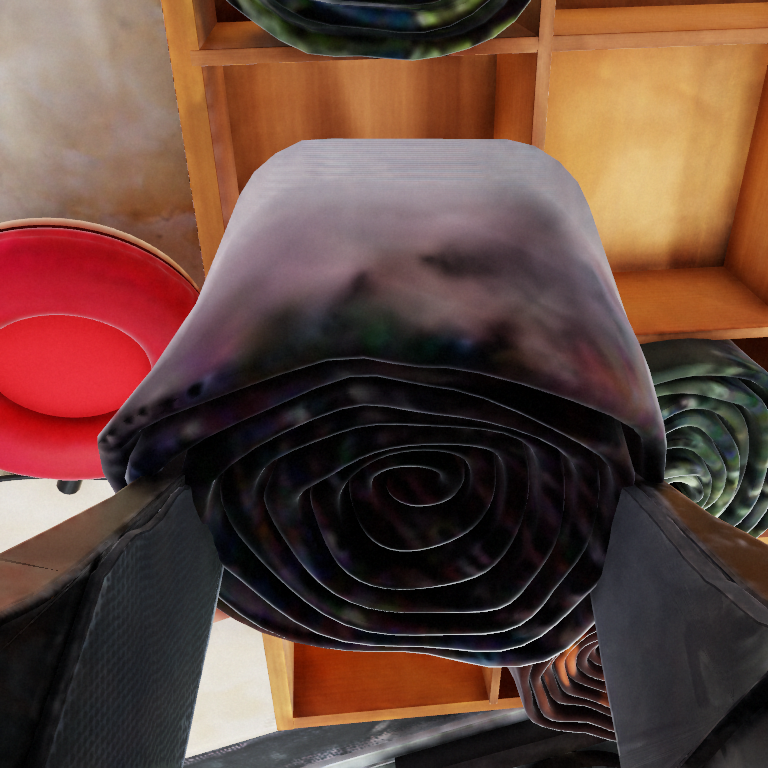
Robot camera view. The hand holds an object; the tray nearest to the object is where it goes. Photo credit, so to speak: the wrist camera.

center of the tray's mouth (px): (377, 220)
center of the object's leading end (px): (408, 302)
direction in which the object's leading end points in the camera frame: [0.04, -0.65, 0.76]
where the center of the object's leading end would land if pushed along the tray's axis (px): (394, 246)

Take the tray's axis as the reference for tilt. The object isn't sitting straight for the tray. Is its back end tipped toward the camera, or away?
Away

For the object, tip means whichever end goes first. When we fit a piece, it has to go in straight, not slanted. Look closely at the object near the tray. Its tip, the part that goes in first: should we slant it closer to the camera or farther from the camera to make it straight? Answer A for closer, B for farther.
B

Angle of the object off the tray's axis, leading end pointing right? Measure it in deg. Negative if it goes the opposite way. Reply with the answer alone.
9

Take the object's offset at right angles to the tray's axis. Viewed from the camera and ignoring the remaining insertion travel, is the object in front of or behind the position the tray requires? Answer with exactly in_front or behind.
behind

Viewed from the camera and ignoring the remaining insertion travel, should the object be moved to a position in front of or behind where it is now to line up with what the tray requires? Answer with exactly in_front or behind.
in_front
